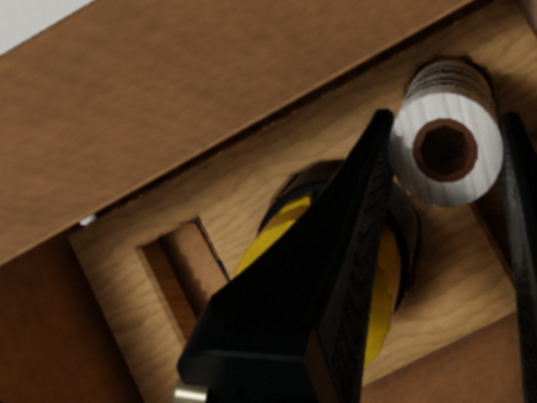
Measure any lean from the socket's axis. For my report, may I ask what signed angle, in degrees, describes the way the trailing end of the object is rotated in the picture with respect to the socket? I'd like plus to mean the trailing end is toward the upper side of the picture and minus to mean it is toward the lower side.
-3°
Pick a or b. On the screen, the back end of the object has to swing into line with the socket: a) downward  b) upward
b
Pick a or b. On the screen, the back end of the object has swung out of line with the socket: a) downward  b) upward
a
